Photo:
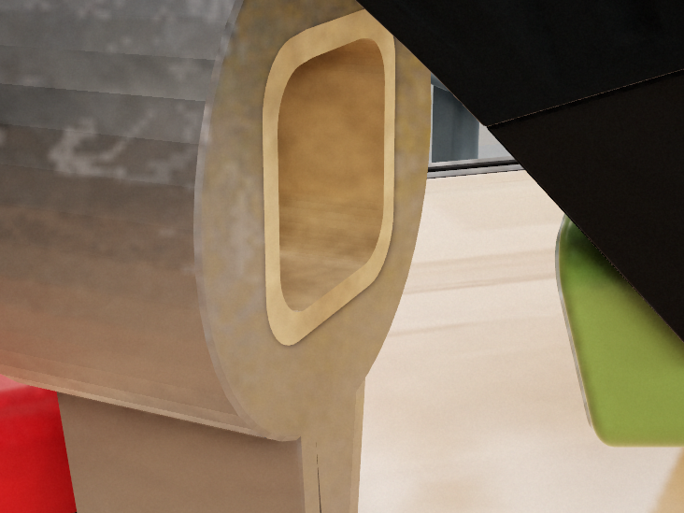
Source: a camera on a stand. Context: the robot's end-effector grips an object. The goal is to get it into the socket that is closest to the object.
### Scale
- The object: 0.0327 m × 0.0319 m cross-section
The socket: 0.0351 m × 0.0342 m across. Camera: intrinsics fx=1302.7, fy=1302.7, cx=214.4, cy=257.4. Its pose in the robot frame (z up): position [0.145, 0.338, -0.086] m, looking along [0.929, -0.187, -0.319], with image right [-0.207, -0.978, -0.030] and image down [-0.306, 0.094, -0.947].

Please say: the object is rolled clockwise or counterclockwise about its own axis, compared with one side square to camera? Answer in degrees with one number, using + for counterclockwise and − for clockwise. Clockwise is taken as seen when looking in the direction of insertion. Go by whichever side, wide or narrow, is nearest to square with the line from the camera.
33
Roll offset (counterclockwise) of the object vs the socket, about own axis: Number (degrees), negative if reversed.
15
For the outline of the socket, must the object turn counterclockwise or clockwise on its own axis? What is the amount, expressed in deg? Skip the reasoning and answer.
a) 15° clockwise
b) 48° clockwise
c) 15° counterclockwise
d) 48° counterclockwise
a
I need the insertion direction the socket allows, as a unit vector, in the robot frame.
[0.66, 0.75, 0.00]
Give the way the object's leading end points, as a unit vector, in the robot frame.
[0.60, 0.78, -0.19]
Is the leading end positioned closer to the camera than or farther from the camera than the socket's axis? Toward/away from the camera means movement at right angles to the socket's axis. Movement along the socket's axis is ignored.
closer
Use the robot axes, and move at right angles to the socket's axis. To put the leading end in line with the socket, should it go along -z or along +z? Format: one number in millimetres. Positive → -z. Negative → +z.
-9.9
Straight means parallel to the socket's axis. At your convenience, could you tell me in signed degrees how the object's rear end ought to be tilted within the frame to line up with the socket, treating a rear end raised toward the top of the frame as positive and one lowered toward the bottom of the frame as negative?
-12°
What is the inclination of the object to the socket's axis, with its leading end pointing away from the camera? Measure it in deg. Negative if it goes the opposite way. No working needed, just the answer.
0
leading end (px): (590,288)
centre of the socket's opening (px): (335,172)
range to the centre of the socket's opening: 18.3 cm
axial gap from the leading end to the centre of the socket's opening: 37.2 mm
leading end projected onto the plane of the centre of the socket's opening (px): (320,249)
